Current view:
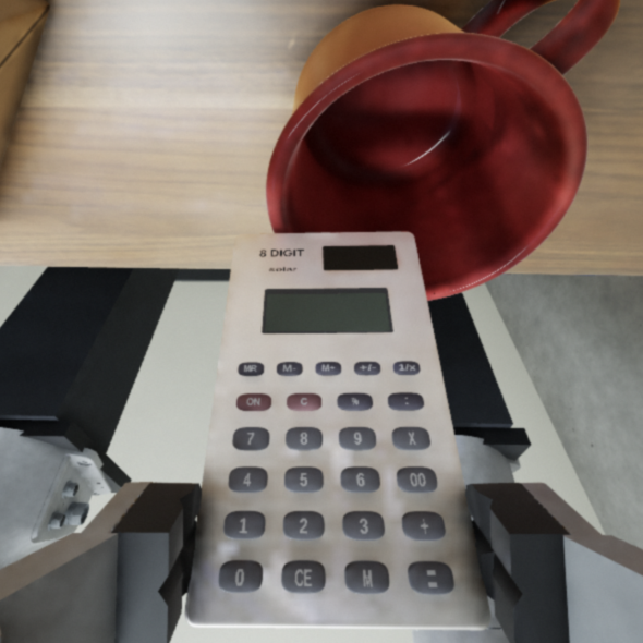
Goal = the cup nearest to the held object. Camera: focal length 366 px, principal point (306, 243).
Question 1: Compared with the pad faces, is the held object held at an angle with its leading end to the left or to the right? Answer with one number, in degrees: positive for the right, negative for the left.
1

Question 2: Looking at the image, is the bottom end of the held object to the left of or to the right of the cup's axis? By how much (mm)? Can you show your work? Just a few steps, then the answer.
Leading end at (325, 236), cup at (418, 207)
Gap along the axis ≈ 0.6 mm
Pushed straight in, it lands at (325, 234)
Its miss has a component of 95.6 px to the left
Scale that way ≈ 3.29 px/mm
Offset = 95.6 / 3.29 = 29.1 mm
=> left, 29.1 mm

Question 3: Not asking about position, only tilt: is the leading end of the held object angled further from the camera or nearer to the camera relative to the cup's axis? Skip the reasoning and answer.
nearer

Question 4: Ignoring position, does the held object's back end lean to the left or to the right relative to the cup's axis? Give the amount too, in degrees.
left, 4 degrees

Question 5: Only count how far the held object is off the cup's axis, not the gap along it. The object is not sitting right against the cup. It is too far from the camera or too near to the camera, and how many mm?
Too far from the camera, by 4.0 mm.

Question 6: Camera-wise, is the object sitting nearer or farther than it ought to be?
farther
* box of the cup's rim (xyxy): [279, 56, 572, 297]
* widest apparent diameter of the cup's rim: 301 px
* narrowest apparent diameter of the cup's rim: 228 px
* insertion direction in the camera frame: [0.02, -0.66, 0.75]
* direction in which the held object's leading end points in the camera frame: [0.02, -0.82, 0.57]
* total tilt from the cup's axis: 14 degrees
